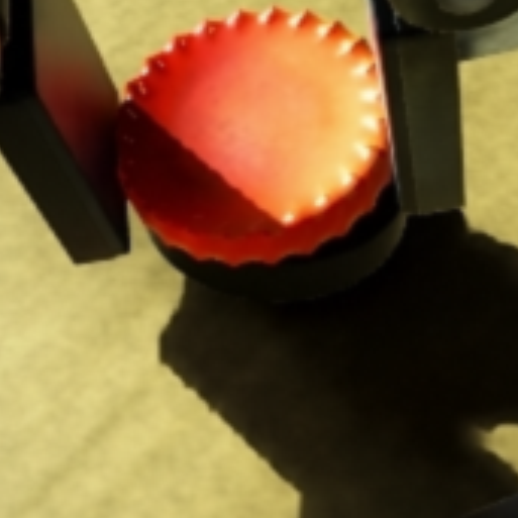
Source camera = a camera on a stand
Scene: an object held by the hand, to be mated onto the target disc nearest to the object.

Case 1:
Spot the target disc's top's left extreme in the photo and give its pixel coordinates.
(138, 161)

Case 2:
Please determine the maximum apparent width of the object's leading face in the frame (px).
283

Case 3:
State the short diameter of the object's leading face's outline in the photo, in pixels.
223

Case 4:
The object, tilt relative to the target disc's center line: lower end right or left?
right

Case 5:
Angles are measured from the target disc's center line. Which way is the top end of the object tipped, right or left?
It's tipped left.

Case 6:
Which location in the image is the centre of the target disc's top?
(274, 164)

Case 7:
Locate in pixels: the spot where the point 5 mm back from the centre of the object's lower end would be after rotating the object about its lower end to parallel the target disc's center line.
(260, 115)

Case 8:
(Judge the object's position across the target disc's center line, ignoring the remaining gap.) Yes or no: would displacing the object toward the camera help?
No

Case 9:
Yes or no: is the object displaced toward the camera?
Yes

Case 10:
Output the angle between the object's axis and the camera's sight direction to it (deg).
38

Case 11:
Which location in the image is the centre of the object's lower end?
(260, 148)

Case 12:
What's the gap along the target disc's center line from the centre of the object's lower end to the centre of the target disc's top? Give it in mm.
6.2 mm

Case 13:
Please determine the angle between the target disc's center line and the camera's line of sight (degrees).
47

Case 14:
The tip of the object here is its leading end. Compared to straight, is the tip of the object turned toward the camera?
No

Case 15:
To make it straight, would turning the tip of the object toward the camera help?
Yes

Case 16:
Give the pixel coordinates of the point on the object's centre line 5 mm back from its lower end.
(252, 122)

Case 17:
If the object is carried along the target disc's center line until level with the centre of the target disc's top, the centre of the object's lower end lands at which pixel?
(259, 187)
